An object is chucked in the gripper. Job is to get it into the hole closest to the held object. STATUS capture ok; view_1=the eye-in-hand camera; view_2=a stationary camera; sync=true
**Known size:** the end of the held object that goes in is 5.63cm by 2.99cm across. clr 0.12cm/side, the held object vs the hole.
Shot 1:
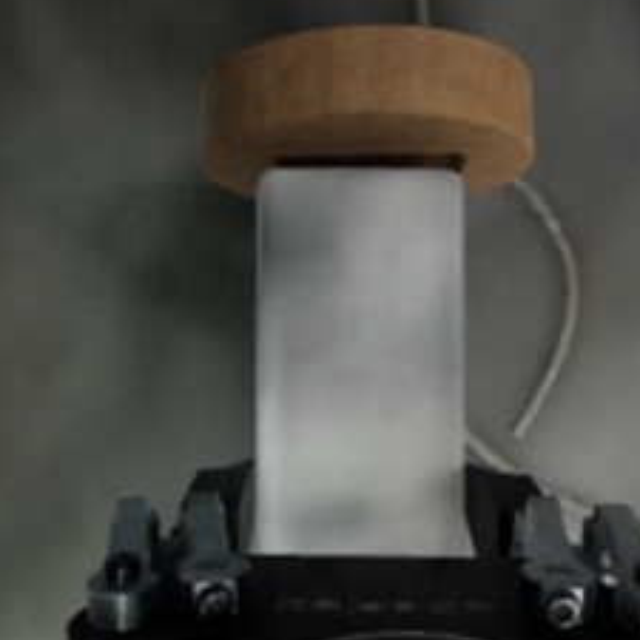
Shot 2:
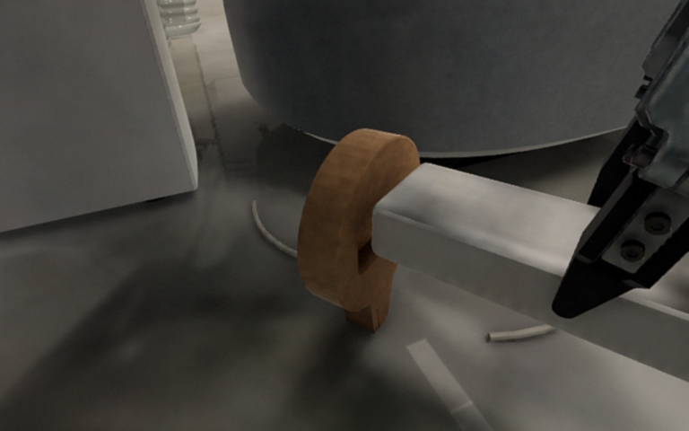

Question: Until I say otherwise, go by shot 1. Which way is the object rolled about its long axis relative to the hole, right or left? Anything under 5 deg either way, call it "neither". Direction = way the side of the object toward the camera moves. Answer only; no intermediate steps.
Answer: neither

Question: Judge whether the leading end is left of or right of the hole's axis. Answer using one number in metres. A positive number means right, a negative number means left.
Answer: -0.002

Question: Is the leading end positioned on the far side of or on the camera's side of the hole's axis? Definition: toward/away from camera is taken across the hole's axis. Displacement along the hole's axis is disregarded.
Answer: camera's side

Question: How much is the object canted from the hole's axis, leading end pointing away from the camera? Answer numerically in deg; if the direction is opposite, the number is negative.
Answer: -1

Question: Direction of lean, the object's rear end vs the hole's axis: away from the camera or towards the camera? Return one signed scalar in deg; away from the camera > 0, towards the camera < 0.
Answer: 1

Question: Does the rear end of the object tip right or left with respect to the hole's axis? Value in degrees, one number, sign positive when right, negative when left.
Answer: -1
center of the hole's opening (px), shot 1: [366, 170]
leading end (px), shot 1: [359, 178]
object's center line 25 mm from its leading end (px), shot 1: [359, 266]
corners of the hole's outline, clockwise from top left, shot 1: [265, 156], [471, 152], [455, 183], [275, 187]
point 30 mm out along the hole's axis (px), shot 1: [368, 268]
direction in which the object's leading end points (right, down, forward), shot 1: [0.01, -1.00, 0.03]
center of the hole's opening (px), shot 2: [384, 226]
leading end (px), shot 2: [396, 204]
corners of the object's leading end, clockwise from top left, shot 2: [370, 205], [421, 161], [416, 203], [368, 252]
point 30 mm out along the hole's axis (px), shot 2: [436, 243]
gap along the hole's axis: 0.007 m
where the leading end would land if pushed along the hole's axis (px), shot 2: [383, 200]
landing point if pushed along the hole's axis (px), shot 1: [359, 152]
